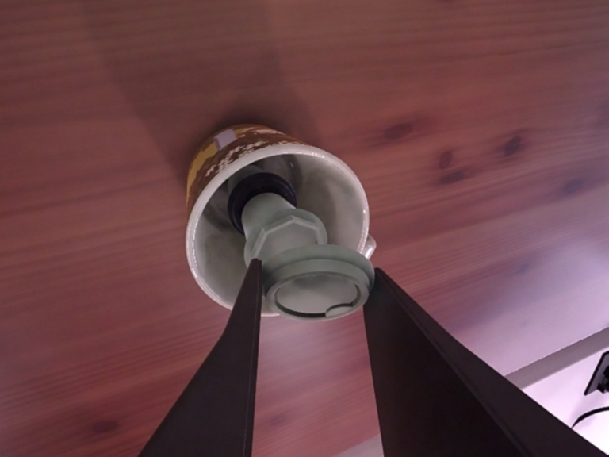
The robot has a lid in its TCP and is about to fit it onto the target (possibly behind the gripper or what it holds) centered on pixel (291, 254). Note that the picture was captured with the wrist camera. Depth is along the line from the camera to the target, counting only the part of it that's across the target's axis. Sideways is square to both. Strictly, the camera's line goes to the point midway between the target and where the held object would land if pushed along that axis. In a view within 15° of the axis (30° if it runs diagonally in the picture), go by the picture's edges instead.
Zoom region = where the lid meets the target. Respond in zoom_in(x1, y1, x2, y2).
zoom_in(160, 100, 450, 390)
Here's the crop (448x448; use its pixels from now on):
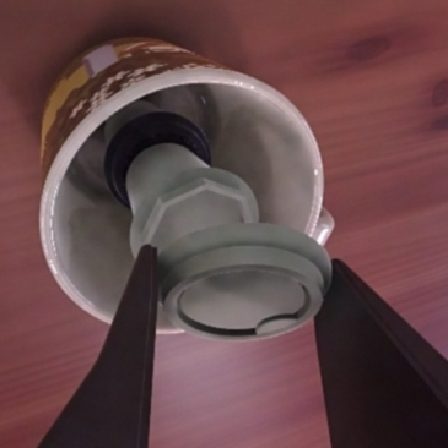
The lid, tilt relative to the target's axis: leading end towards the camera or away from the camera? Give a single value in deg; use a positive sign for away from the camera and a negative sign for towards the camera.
-14
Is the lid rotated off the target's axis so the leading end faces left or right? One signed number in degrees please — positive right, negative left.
26
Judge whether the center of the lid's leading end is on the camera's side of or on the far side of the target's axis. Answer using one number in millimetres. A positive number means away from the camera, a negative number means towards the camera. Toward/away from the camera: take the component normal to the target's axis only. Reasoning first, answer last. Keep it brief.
Leading end at (240, 275), target at (202, 238)
Gap along the axis ≈ 29.7 mm
Pushed straight on, it lands at (195, 209)
Its miss has a component of 27.6 px towards the camera
Scale that way ≈ 3.26 px/mm
Offset = 27.6 / 3.26 = 8.5 mm
Final answer: -8.5
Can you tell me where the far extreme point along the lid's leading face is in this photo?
(273, 312)
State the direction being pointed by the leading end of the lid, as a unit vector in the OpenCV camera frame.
[-0.04, -0.77, 0.64]
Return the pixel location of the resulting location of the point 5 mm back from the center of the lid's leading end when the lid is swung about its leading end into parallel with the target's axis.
(250, 289)
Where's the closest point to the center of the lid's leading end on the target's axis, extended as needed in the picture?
(247, 307)
